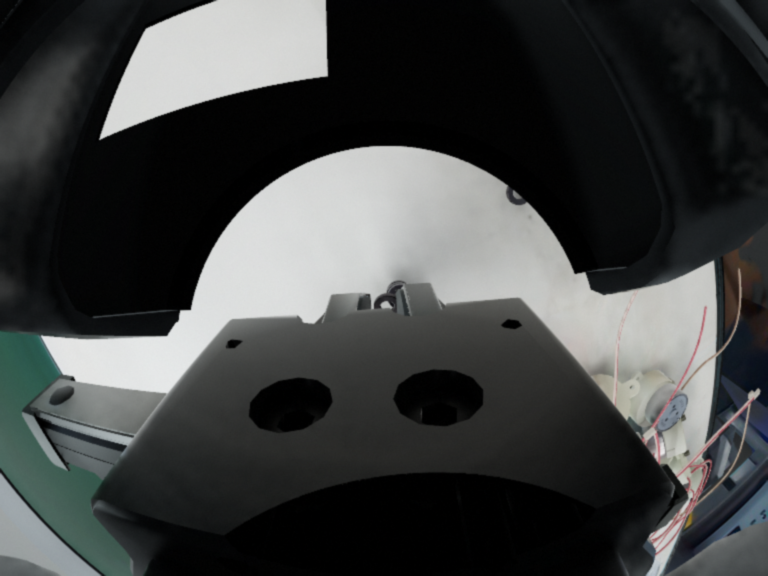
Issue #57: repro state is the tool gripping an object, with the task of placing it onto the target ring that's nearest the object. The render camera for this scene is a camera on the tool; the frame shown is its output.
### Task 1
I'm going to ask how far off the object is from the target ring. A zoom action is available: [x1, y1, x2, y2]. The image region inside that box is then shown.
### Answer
[340, 230, 450, 340]
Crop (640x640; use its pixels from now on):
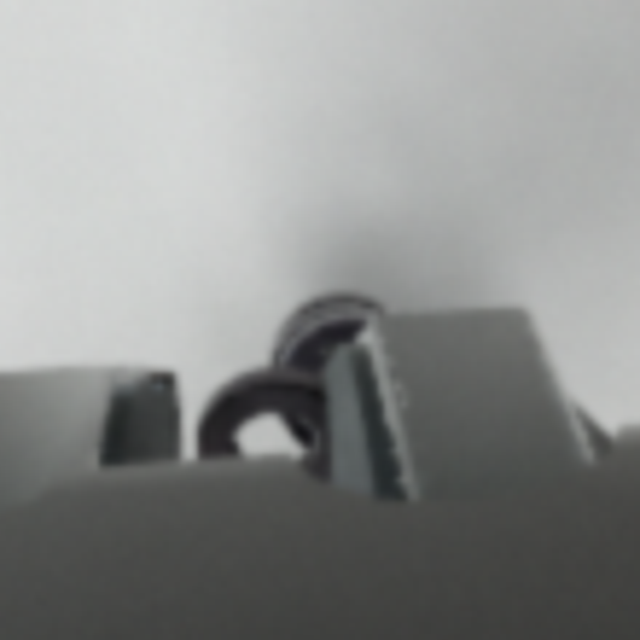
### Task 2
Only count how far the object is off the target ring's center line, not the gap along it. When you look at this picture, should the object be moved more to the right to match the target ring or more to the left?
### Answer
right
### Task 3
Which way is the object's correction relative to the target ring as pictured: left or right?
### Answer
Right
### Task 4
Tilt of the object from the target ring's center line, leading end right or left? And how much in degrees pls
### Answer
Can't tell exactly from this view: probably between 21.0 degrees left and 7.0 degrees right. I'd look again from closer, or from another side.
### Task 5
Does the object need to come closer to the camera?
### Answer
Yes.
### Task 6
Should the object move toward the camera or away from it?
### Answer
toward
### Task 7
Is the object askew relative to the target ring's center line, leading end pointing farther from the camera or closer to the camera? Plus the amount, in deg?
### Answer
Hard to tell from this view: somewhere between 20.0 degrees closer and 8.0 degrees farther. I'd look again from closer, or from another side.
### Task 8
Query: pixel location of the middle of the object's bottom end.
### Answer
[275, 430]
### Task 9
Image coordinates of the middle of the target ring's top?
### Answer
[353, 394]
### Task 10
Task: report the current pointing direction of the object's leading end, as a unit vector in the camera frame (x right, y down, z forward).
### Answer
[-0.02, -0.52, 0.85]
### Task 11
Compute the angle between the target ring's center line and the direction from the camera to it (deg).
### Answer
18.5 degrees
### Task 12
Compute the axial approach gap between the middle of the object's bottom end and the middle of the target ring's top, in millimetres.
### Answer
3.2 mm
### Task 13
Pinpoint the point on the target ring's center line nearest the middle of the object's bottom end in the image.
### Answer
[355, 411]
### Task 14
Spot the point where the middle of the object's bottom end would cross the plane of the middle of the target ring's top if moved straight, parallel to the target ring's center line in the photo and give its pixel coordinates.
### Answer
[274, 413]
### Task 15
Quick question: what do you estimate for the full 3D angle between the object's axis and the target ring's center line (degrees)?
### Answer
14.9 degrees
